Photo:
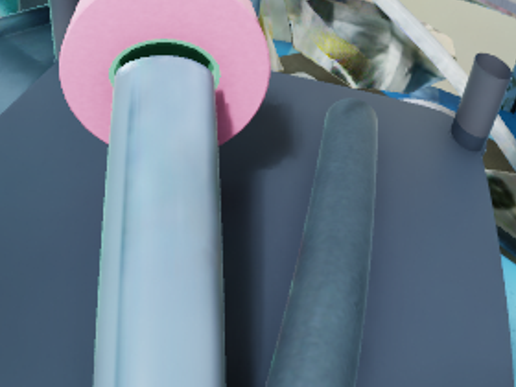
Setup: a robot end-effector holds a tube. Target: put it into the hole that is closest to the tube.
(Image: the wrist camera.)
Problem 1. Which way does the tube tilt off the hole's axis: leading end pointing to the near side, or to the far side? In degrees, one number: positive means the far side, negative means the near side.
-19
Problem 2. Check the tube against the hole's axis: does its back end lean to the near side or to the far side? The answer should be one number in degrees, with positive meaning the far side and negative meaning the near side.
+19
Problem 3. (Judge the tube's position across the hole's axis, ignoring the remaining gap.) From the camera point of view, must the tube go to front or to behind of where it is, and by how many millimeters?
To behind, 2 mm
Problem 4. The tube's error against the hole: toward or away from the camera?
Toward
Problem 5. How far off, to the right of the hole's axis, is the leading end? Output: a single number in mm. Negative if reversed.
0
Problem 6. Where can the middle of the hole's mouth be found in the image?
(164, 75)
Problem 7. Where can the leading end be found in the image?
(164, 80)
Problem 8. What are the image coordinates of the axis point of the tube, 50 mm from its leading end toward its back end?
(162, 213)
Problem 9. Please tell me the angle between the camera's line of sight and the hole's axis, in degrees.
29°
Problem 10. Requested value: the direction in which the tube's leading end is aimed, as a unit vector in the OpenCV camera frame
[0.02, -0.87, 0.49]
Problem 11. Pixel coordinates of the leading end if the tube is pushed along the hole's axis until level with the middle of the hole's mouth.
(164, 71)
